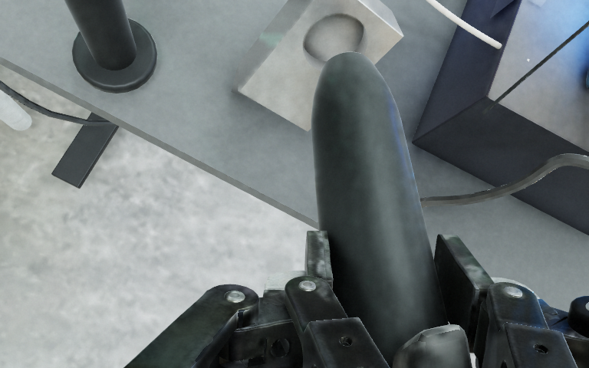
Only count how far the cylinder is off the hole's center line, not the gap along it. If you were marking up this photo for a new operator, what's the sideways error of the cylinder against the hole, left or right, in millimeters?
Right, 2.0 mm
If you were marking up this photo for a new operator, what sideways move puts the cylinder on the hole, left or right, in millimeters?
Left, 2.0 mm
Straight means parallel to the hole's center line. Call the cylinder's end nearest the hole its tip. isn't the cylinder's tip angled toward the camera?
yes
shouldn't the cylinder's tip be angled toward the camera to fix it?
no
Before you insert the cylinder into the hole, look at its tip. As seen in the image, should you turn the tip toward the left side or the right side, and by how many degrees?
The left side, 4.6 degrees
